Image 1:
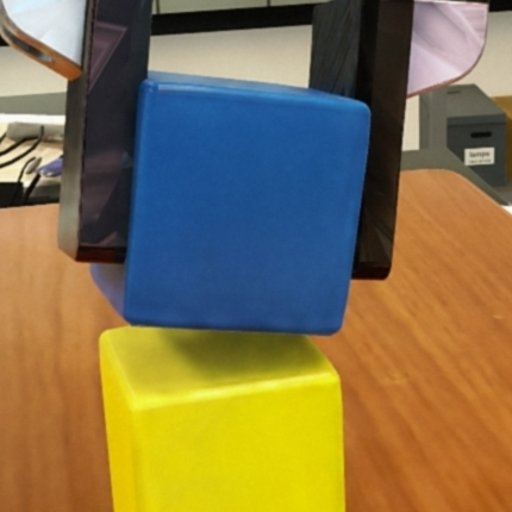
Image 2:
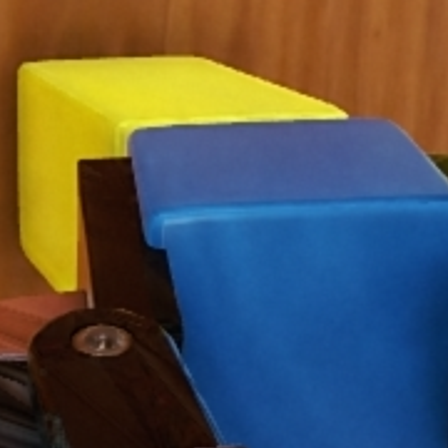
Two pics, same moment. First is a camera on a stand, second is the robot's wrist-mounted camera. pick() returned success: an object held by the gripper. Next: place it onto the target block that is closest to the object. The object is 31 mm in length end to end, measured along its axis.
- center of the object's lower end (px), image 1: (209, 307)
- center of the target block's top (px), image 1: (213, 347)
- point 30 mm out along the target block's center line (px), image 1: (200, 138)
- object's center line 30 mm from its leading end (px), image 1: (234, 89)
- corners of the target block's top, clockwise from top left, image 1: (95, 325), (285, 301), (344, 372), (127, 403)
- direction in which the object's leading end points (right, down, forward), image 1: [-0.11, 0.97, 0.20]
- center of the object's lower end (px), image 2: (258, 248)
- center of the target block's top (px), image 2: (238, 239)
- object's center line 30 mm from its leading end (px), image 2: (305, 355)
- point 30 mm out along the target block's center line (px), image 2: (338, 307)
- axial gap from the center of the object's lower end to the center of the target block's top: 6 mm
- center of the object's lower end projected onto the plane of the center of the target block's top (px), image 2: (240, 236)
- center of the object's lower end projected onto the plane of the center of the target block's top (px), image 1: (212, 349)
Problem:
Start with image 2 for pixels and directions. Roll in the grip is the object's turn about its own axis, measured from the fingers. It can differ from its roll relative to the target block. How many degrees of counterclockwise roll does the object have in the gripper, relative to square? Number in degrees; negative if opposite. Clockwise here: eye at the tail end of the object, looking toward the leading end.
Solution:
2
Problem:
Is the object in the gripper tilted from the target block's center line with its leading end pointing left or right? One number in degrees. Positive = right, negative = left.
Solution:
11
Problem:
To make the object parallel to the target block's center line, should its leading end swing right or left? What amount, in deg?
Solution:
left, 11°
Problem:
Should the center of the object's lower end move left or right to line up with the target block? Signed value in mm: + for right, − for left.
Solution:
0
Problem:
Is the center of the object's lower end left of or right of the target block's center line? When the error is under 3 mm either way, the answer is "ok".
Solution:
ok
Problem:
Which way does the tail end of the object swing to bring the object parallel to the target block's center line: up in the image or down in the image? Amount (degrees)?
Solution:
up, 6°
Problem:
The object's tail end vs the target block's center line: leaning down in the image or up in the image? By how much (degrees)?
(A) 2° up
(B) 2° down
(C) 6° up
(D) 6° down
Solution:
D
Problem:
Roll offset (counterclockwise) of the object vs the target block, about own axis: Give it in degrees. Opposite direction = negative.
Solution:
1
